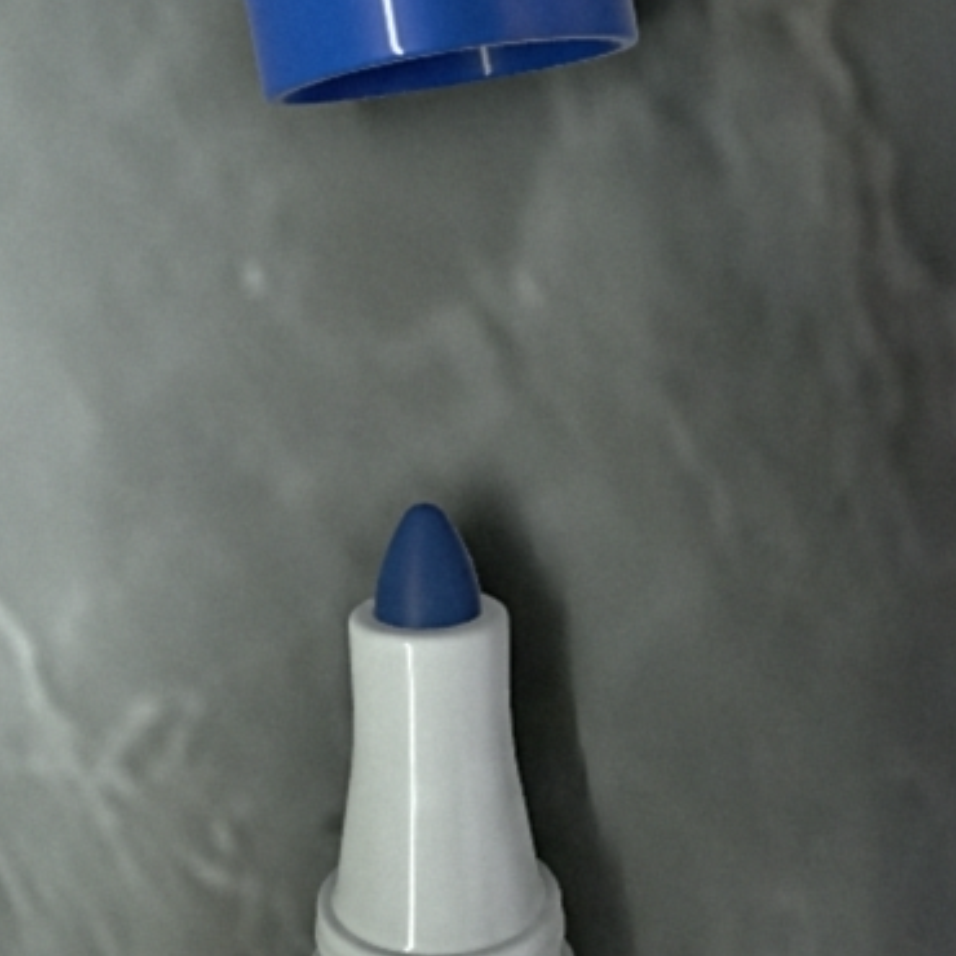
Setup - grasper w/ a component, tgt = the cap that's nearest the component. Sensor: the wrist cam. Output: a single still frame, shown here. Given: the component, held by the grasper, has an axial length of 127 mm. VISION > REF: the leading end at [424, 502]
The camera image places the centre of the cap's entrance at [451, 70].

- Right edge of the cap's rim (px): [614, 48]
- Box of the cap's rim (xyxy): [290, 40, 614, 102]
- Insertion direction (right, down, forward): [-0.17, -0.88, -0.44]
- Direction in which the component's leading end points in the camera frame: [-0.03, -0.90, -0.44]
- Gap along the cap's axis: 17.3 mm
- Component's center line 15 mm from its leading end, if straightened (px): [481, 809]
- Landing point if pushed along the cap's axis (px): [346, 93]
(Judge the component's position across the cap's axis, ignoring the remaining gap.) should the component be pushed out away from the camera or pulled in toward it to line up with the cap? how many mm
pulled in toward the camera, 2.1 mm
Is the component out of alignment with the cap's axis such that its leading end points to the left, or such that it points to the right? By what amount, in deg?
Right, 8°
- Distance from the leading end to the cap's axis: 4.6 mm
